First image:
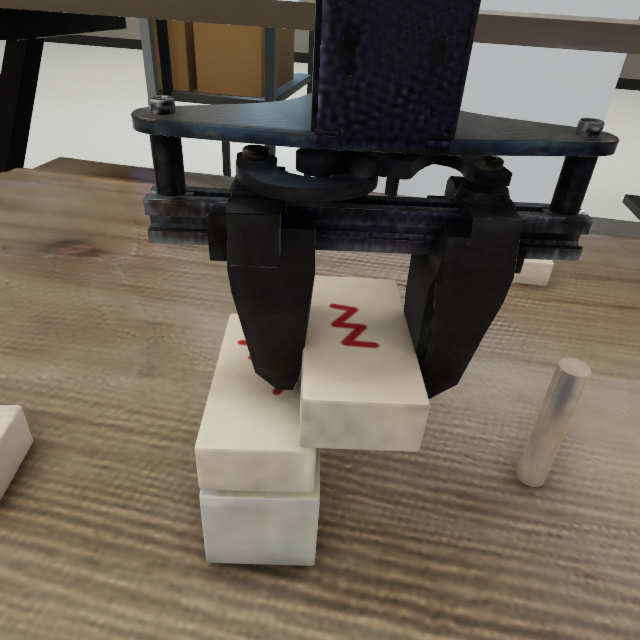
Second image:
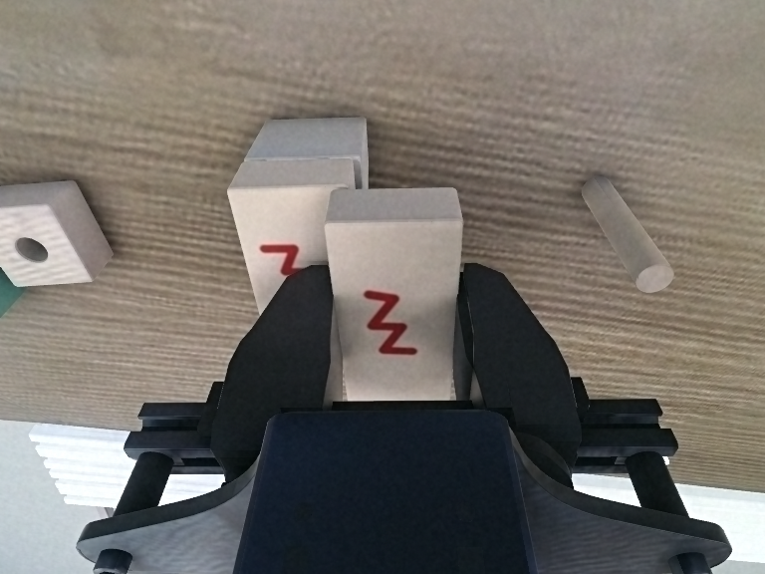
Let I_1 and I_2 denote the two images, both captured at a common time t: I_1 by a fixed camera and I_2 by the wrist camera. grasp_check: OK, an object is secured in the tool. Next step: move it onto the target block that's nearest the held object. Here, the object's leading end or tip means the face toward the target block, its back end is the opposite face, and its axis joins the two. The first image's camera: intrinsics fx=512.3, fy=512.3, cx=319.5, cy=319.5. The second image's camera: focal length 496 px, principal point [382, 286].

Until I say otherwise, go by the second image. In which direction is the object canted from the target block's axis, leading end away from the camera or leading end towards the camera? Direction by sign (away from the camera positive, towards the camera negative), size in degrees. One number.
0.5

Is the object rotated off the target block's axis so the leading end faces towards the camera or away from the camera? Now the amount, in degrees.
away, 0.5 degrees

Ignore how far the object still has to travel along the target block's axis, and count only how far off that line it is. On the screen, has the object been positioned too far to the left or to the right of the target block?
It has been positioned too far to the right.

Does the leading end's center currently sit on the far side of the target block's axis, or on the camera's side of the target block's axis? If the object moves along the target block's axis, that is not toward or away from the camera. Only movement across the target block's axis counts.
camera's side

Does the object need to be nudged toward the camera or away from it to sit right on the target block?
Away from it
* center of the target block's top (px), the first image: [265, 370]
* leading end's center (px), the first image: [351, 372]
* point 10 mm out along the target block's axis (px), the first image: [265, 341]
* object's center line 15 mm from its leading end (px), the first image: [356, 328]
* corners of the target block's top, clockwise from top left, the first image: [229, 311], [317, 315], [317, 452], [192, 448]
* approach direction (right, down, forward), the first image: [-0.05, 0.84, 0.54]
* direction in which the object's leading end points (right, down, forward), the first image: [-0.06, 0.84, 0.53]
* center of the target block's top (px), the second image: [304, 288]
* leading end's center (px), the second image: [395, 289]
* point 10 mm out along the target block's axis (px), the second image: [299, 313]
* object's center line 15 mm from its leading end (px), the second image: [396, 327]
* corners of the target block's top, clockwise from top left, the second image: [223, 187], [350, 184], [366, 364], [271, 365]
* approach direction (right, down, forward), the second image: [0.02, -0.63, 0.78]
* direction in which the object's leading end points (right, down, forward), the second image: [0.02, -0.62, 0.78]
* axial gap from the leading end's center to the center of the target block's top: 1 mm
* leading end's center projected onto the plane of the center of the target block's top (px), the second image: [395, 287]
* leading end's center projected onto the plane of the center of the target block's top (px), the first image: [351, 374]
